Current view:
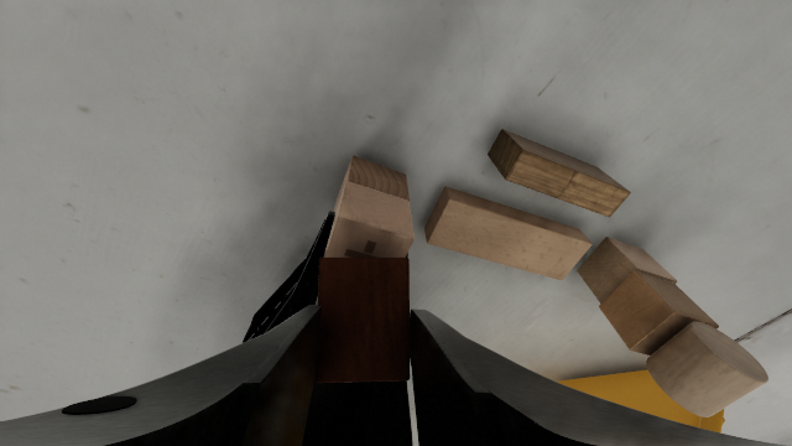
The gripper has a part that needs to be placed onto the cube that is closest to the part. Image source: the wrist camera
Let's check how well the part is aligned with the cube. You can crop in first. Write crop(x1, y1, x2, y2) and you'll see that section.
crop(230, 170, 460, 400)
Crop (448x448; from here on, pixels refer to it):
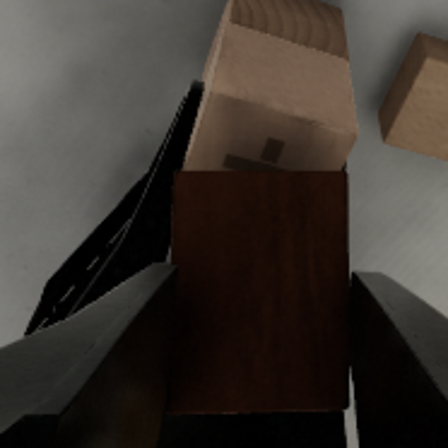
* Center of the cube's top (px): (263, 171)
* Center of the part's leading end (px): (262, 225)
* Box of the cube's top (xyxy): [171, 90, 361, 239]
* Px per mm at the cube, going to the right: 5.0
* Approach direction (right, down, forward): [-0.04, -0.55, 0.84]
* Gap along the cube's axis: 14.8 mm
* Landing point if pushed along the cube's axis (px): (265, 173)
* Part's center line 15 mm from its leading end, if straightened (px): (258, 290)
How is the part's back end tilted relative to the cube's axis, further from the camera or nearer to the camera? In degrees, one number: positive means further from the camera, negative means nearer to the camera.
3
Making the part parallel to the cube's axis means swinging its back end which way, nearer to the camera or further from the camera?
Nearer
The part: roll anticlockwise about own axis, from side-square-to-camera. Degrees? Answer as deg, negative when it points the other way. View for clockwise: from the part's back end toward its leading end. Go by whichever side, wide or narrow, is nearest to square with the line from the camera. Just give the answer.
1
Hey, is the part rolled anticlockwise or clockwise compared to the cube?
Anticlockwise
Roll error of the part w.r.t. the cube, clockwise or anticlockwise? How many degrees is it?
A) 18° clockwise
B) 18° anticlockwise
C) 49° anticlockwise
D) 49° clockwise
B
